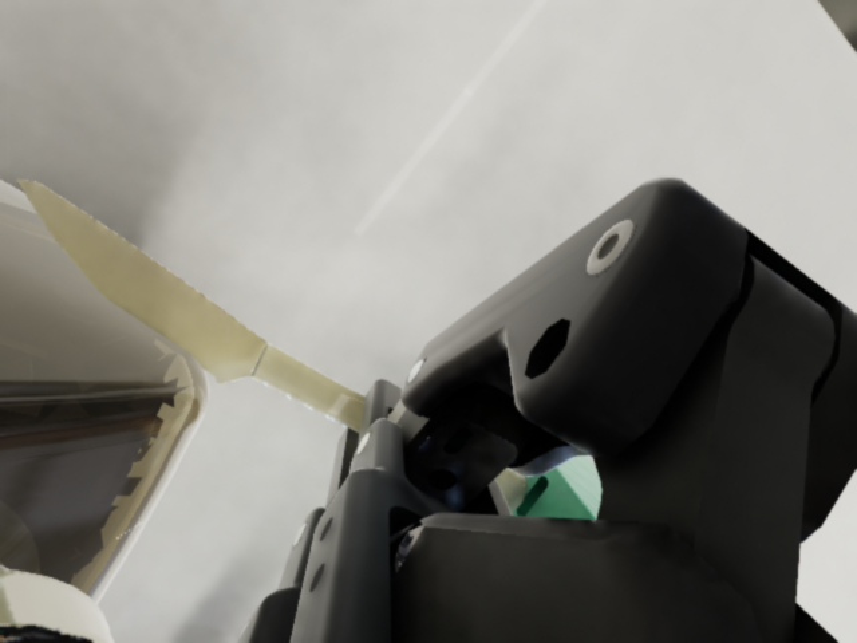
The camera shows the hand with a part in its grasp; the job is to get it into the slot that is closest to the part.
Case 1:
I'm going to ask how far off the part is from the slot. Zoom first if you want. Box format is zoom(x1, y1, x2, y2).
zoom(440, 440, 580, 580)
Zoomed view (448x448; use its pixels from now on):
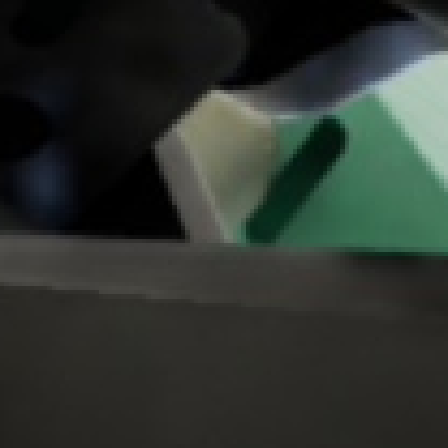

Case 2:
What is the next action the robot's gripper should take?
Tilt the part's tail end 4° closer to the camera, pivoting on its leading end. Roll it 12° clockwise, as seen from its tail end. Shift the part 2.0 mm up in the image and 1.9 mm closer to the camera. Then slide it straight in.
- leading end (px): (262, 191)
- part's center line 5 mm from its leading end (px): (217, 166)
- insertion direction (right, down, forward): [0.81, 0.52, 0.27]
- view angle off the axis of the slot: 56°
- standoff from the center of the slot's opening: 1.3 mm
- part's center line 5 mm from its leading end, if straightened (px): (219, 167)
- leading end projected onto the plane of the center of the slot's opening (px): (274, 197)
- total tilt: 4°
